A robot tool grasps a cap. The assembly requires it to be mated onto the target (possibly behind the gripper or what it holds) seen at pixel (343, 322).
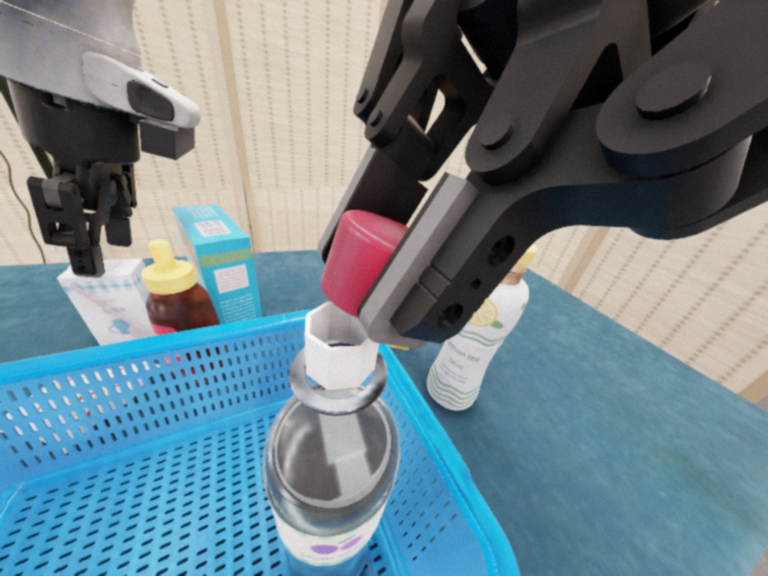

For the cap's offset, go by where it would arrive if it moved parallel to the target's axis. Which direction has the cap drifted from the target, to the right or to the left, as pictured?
It has drifted to the right.

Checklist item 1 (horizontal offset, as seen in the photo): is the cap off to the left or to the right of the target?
Right

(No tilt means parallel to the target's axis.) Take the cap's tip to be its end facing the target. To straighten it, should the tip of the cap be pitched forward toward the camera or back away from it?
The tip should be pitched back away from the camera.

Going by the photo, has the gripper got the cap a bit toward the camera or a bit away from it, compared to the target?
A bit away from the camera, 3 mm.

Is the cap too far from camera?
Yes

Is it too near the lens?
No

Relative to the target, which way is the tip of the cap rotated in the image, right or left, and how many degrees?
Left, 14 degrees

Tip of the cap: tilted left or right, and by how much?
Left by 14°

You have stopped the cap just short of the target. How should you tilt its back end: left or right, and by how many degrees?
Left, 14°
